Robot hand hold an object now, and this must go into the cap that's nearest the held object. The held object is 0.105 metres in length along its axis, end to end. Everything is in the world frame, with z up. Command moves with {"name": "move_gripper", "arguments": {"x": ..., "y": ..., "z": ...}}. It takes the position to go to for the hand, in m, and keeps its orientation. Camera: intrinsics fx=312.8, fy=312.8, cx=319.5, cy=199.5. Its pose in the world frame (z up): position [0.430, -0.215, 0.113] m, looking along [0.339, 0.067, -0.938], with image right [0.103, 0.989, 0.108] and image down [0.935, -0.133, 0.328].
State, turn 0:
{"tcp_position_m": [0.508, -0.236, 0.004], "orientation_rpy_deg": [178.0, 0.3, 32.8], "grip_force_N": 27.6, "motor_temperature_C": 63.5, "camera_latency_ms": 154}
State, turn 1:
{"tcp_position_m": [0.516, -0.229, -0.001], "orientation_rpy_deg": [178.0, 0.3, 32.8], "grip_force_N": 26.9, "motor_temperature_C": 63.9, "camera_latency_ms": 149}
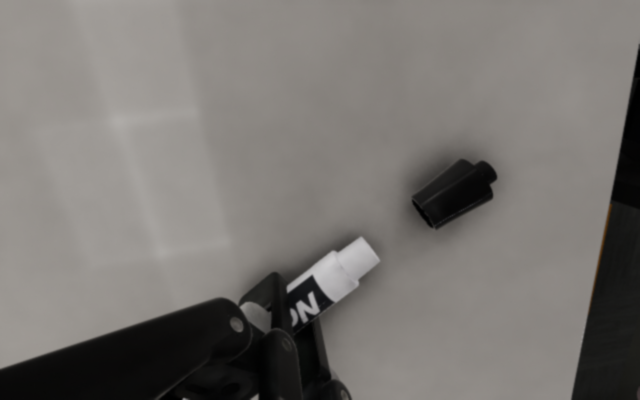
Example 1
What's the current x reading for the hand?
0.516
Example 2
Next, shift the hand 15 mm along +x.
{"name": "move_gripper", "arguments": {"x": 0.531, "y": -0.229, "z": -0.001}}
